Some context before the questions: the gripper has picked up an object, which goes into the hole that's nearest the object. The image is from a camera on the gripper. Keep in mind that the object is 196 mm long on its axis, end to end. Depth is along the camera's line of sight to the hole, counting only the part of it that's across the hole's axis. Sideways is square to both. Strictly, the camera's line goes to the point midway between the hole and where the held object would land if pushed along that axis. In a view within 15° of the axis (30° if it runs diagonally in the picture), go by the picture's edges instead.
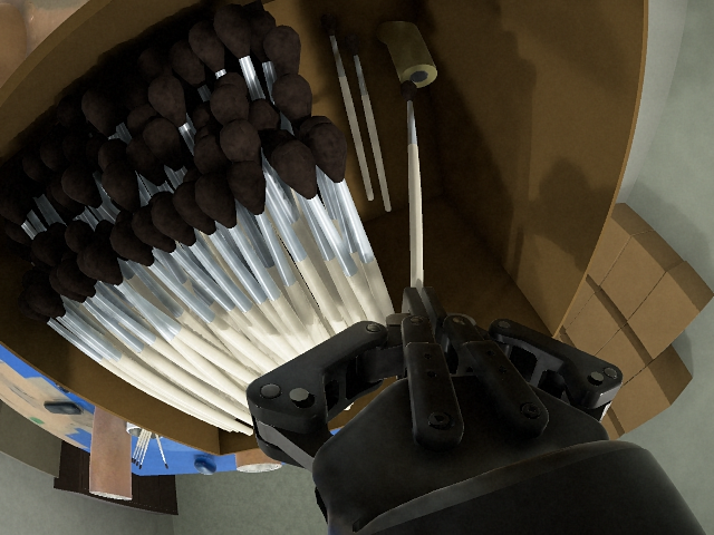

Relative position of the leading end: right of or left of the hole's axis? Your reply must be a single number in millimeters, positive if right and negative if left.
-9
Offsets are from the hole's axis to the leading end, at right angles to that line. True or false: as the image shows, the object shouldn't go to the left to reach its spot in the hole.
True
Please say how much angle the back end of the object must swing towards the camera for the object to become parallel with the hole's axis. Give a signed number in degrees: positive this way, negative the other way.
-10
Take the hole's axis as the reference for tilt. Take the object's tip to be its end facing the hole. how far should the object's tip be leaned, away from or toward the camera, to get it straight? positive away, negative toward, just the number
-10°
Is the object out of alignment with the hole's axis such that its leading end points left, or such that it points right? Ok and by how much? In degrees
10° right
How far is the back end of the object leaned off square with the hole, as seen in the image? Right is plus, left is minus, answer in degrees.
-10°
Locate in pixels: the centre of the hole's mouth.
(419, 76)
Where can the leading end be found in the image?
(408, 82)
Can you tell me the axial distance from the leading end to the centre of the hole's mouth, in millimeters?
4
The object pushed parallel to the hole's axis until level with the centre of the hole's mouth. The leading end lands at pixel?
(406, 79)
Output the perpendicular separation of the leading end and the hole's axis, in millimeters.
9
